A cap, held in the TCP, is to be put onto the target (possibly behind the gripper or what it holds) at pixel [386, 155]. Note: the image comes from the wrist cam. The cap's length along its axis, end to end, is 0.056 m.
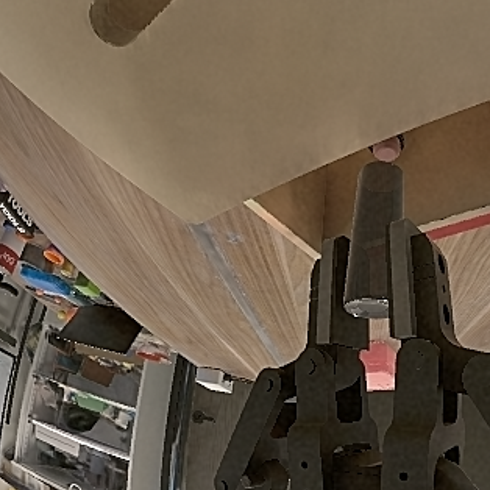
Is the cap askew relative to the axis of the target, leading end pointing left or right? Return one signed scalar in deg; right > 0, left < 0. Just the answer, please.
4

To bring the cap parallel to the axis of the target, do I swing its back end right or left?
Right

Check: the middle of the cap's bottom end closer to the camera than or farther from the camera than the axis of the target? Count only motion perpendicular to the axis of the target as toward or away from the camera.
Farther

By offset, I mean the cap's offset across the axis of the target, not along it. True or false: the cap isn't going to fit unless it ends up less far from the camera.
True

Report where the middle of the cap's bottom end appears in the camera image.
[381, 177]

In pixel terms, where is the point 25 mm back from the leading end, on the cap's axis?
[378, 228]

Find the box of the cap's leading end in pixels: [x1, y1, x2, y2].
[358, 161, 404, 192]

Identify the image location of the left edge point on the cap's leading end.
[358, 177]

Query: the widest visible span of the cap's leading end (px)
46

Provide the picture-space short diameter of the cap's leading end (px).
32

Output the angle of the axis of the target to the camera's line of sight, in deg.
43

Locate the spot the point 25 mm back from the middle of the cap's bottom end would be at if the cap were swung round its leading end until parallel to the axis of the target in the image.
[383, 228]

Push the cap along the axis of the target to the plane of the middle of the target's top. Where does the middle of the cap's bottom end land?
[381, 160]
